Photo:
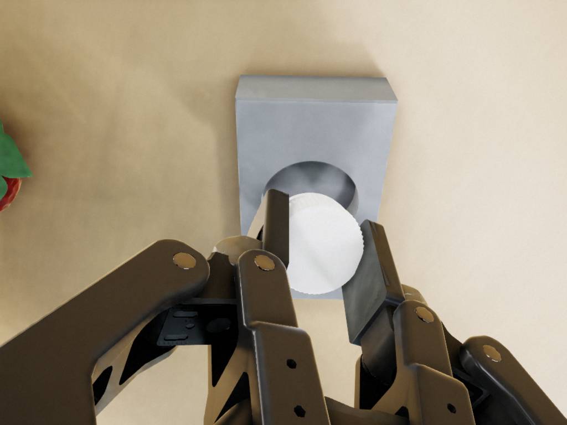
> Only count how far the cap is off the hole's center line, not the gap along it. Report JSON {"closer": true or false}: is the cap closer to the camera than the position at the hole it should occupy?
{"closer": false}
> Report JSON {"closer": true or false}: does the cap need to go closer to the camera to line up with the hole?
{"closer": true}
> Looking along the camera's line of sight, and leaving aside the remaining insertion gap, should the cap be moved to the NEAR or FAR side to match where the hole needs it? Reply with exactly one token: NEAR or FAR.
NEAR
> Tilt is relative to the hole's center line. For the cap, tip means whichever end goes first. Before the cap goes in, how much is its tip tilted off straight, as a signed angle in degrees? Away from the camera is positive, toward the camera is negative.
+22°
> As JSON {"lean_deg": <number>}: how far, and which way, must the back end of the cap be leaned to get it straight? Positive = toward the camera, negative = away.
{"lean_deg": -22}
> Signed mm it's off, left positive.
1.4 mm
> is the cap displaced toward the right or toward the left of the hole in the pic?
toward the left
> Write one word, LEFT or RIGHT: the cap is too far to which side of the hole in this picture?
LEFT
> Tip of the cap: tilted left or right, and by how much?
Left by 11°
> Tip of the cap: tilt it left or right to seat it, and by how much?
Right by 11°
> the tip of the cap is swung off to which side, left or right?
left
